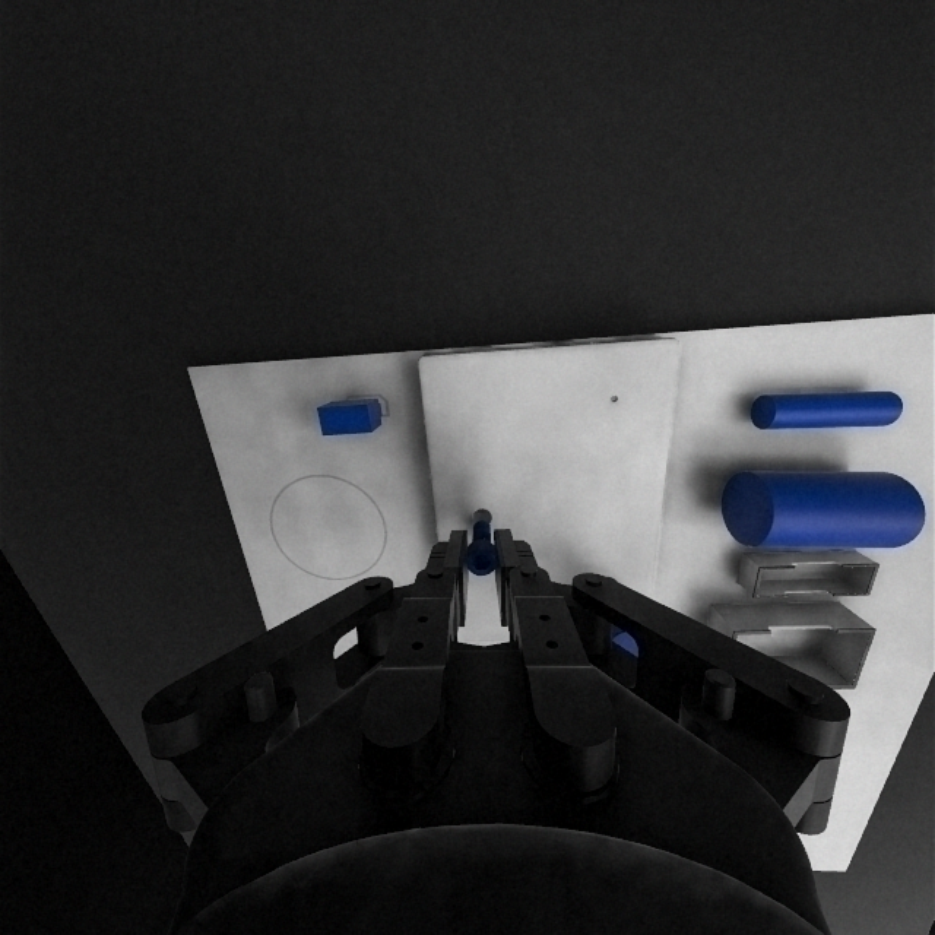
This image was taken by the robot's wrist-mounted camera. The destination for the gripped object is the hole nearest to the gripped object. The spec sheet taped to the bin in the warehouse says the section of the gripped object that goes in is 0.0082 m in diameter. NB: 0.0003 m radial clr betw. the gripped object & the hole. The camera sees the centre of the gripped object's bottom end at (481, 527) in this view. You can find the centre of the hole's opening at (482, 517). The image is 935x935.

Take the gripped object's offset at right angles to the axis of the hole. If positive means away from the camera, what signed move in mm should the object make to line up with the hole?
-4.3 mm
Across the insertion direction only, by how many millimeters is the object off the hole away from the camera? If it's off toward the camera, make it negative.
+4.3 mm
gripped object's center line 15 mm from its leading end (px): (481, 545)
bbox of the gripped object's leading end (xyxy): [473, 520, 490, 535]
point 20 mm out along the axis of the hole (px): (481, 539)
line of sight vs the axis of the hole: 27°
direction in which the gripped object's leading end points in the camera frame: [0.05, -0.36, 0.93]
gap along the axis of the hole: 2.0 mm
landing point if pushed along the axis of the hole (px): (481, 525)
